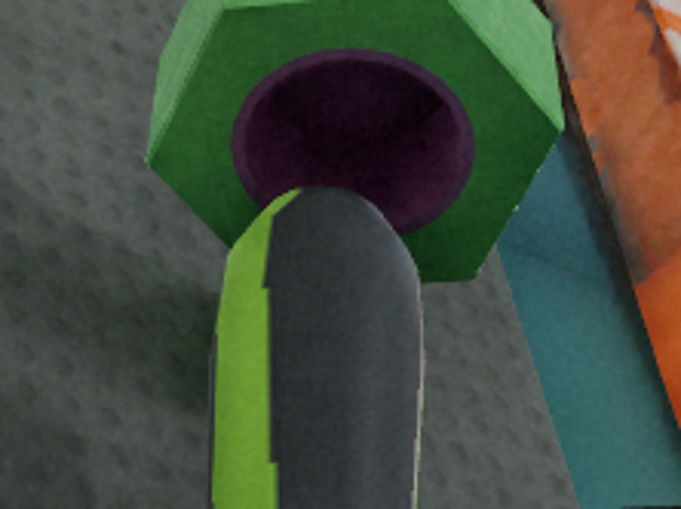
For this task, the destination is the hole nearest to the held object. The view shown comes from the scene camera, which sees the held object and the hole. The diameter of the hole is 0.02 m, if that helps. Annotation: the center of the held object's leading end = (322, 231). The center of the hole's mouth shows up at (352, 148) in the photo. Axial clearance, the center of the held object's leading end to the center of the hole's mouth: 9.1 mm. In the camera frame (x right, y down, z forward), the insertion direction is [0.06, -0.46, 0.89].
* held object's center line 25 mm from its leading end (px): (317, 440)
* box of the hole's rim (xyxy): [243, 58, 462, 234]
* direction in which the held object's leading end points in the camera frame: [0.06, -0.47, 0.88]
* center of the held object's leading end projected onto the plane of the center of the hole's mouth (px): (323, 168)

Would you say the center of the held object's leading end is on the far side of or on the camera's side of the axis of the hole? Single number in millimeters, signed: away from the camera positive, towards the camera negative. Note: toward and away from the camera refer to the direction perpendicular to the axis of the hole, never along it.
2.3

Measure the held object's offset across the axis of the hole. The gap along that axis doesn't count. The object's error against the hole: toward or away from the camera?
Away
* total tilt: 1 degree
